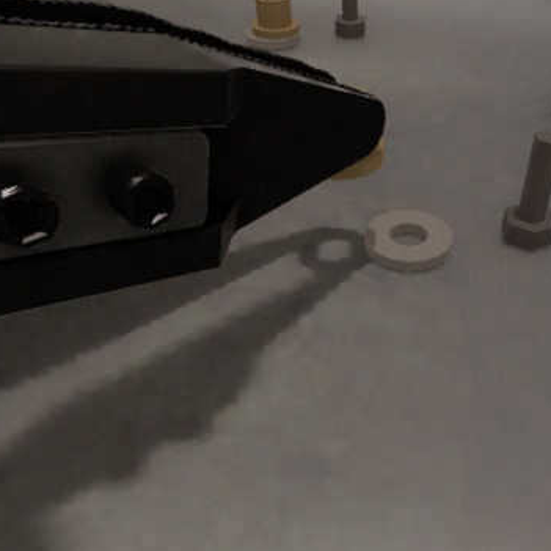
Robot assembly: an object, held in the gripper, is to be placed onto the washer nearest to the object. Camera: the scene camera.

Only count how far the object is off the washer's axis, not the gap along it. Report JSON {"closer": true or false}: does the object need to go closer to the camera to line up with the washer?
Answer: {"closer": false}
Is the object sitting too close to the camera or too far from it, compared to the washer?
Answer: Too close
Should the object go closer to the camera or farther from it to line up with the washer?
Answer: Farther
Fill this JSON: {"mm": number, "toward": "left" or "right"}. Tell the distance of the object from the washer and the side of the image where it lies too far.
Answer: {"mm": 11.5, "toward": "left"}
